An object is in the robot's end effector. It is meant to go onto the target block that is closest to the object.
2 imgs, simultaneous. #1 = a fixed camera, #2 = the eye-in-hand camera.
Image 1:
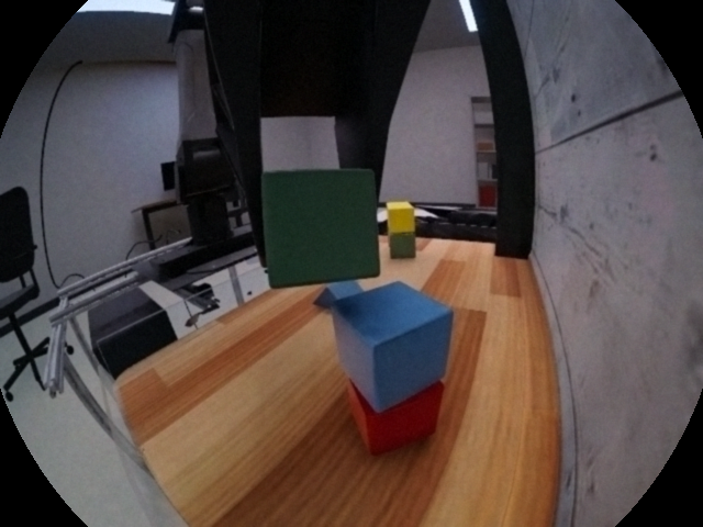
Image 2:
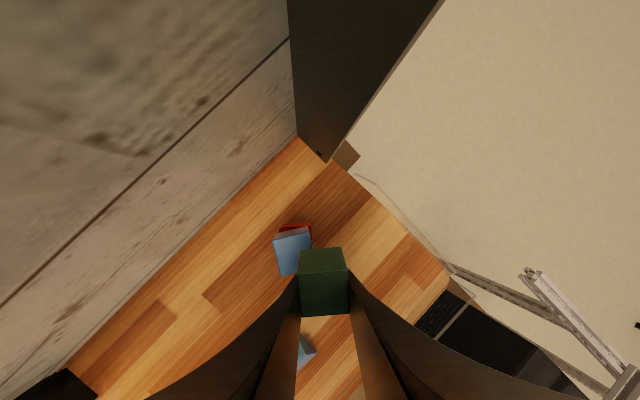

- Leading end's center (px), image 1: [318, 276]
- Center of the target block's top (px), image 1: [389, 305]
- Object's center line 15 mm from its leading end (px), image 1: [314, 226]
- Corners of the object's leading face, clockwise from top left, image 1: [270, 275], [350, 266], [382, 277], [269, 290]
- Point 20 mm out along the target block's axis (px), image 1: [386, 243]
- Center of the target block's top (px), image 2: [294, 254]
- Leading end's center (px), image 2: [322, 266]
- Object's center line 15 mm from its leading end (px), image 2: [323, 279]
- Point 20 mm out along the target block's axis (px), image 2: [293, 262]
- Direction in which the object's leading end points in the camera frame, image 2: [-0.02, -0.22, 0.98]
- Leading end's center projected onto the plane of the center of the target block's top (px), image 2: [320, 260]
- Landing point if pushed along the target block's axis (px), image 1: [323, 309]

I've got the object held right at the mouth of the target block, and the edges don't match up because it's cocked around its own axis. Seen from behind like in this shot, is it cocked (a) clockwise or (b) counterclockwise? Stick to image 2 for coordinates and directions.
a

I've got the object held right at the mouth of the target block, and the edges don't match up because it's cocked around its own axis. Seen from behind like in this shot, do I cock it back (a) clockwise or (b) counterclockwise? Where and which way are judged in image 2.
b

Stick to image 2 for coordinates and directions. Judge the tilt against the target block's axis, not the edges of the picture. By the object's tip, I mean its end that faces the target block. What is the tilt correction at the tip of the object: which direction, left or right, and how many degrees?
Left, 5°

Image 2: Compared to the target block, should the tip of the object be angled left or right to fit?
Left.

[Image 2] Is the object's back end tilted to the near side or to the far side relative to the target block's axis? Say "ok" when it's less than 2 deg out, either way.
Far side

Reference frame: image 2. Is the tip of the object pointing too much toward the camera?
Yes

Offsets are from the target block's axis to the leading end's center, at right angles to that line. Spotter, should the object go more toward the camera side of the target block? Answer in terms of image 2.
Yes

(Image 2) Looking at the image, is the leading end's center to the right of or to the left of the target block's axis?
Right

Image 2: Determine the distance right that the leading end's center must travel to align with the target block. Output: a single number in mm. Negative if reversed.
-19.5

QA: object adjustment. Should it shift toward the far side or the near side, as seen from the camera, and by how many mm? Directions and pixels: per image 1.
Near side, 1.9 mm
